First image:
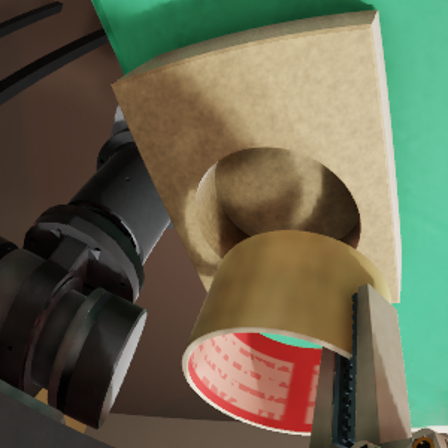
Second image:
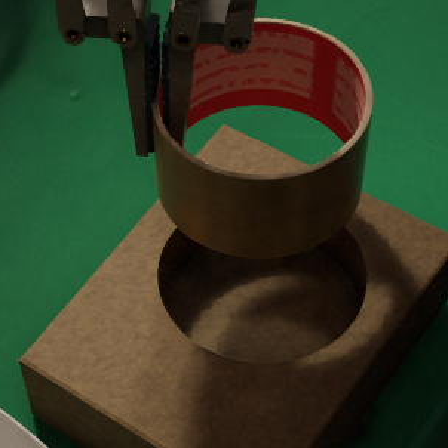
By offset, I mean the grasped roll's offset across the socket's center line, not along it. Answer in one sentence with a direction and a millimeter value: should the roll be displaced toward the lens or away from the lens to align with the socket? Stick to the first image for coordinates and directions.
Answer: It should be displaced 11.6 mm toward the lens.
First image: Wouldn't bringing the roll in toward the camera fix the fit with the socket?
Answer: Yes
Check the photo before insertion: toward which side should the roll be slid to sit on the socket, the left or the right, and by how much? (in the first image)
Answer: The left, 22.9 mm
